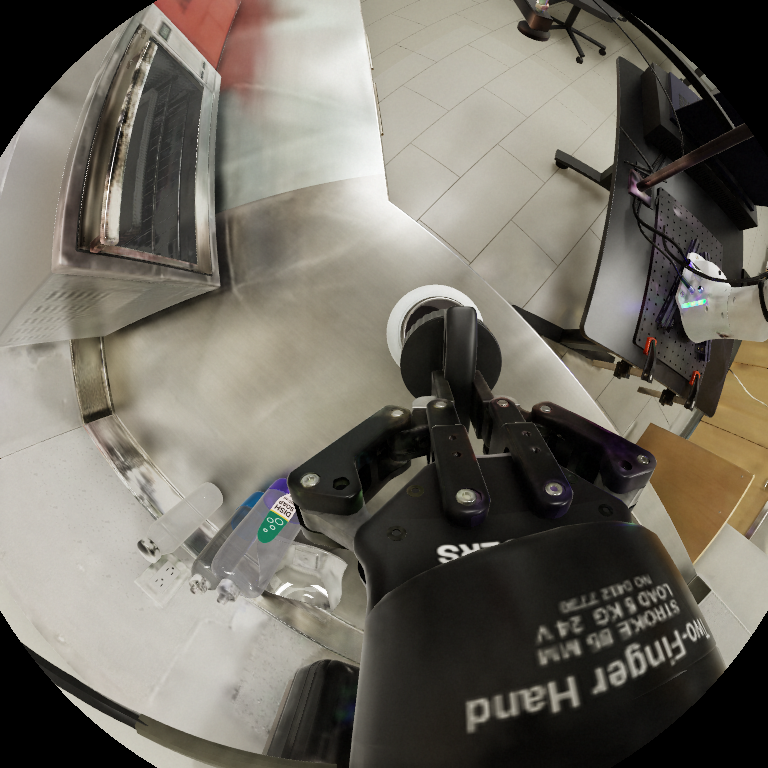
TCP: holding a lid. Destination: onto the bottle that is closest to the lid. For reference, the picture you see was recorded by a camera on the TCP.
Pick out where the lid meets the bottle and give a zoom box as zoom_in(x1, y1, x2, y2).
zoom_in(340, 230, 540, 430)
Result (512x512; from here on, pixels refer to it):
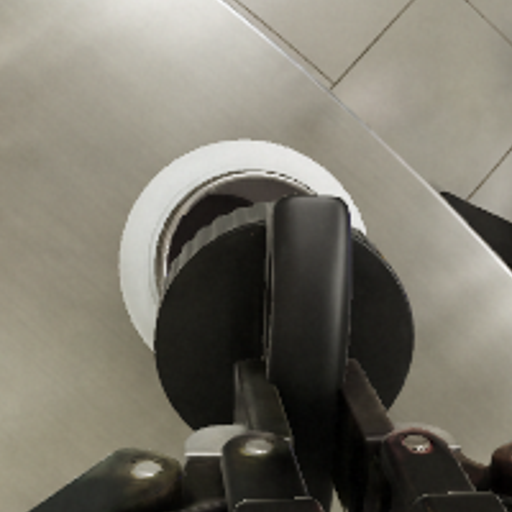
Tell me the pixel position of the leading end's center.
[279, 321]
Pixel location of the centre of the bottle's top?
[256, 267]
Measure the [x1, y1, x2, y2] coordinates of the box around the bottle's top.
[159, 171, 350, 363]
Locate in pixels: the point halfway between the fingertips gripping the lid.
[294, 399]
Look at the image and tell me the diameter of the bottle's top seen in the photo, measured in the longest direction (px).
193
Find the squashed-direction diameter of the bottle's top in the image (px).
189
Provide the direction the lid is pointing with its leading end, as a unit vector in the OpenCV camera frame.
[0.11, -0.43, 0.90]
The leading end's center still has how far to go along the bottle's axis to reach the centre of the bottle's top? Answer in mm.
Hard to tell when looking along the axis: about 4 to 29 mm. A side view would help.
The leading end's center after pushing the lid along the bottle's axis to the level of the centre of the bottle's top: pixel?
[270, 315]
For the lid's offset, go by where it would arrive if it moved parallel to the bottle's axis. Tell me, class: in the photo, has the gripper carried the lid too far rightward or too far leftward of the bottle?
It has carried it too far rightward.
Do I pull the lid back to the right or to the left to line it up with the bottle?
left
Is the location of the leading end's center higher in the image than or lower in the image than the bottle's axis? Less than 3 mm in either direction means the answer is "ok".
Lower
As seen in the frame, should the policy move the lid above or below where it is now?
Above
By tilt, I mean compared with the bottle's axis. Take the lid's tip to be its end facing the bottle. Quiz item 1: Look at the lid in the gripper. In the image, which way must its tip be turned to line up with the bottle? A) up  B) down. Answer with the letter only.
B
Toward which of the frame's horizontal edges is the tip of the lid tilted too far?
Toward the top edge
